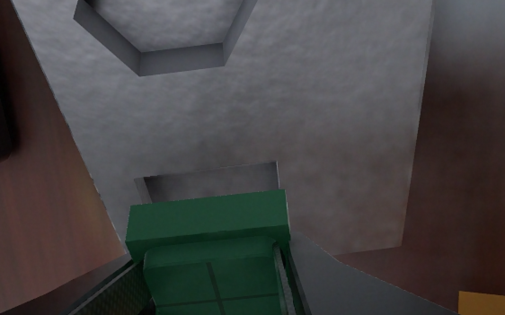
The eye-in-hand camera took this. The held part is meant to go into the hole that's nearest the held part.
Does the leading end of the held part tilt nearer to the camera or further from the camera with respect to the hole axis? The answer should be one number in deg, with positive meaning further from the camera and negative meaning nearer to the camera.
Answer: +3

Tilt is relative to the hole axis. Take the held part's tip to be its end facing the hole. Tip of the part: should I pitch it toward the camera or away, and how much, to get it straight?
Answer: Toward, 3°

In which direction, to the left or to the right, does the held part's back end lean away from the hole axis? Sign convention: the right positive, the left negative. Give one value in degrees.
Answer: -3

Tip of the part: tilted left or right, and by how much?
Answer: Right by 3°

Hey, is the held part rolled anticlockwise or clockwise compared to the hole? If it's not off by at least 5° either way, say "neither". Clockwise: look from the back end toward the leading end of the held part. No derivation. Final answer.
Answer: neither

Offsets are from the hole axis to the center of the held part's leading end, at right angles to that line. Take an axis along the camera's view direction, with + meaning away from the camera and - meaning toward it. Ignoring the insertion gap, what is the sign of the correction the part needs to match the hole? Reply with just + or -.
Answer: +

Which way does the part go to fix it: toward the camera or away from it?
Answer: Away from the camera, 19.9 mm.

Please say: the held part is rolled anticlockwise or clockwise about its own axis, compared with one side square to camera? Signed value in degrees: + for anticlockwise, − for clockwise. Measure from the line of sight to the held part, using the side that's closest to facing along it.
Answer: +10
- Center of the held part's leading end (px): (220, 245)
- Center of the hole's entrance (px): (215, 213)
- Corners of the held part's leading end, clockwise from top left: (129, 205), (285, 188), (296, 280), (165, 293)
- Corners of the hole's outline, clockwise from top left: (133, 178), (277, 160), (285, 243), (163, 259)
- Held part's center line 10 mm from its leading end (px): (219, 283)
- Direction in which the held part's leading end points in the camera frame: [-0.06, -0.71, 0.71]
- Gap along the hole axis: 24.9 mm
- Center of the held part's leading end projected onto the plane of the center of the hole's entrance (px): (215, 162)
